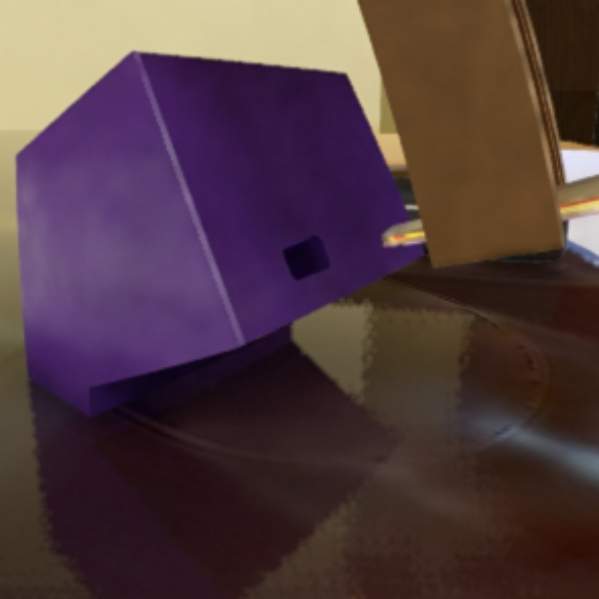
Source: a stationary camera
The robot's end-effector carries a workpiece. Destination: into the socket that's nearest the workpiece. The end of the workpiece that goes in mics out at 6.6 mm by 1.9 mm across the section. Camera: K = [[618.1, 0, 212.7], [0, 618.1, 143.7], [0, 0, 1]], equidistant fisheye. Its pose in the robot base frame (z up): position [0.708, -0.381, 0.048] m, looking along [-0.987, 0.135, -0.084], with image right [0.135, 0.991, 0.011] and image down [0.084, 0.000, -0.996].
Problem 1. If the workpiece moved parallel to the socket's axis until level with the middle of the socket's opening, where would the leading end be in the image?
(310, 268)

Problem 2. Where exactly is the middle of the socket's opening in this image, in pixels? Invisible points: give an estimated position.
(307, 257)

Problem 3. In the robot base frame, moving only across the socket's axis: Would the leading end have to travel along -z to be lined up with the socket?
no

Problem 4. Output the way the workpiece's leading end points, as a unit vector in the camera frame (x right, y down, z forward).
[-0.74, 0.23, 0.63]

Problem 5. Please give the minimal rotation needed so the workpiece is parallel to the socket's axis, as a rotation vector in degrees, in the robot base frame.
[8, -8, -1]

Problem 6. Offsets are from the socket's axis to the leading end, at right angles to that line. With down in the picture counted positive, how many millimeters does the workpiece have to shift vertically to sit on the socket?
-2 mm

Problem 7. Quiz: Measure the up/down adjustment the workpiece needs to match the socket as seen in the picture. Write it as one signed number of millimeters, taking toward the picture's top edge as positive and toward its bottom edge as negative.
+2 mm

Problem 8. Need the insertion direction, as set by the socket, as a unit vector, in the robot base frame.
[-0.65, -0.59, -0.48]

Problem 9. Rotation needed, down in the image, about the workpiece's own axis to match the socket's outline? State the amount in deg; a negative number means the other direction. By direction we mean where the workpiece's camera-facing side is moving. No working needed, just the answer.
-9

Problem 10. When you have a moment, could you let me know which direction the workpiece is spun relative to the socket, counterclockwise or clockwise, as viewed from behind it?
Counterclockwise

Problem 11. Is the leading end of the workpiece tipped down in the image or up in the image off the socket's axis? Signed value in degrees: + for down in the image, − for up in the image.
-12

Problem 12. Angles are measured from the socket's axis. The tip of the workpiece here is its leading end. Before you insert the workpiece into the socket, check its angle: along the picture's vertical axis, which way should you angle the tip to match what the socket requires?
Down

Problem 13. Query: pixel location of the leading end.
(389, 236)

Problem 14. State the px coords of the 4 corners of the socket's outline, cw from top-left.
(279, 246), (319, 234), (332, 266), (293, 282)
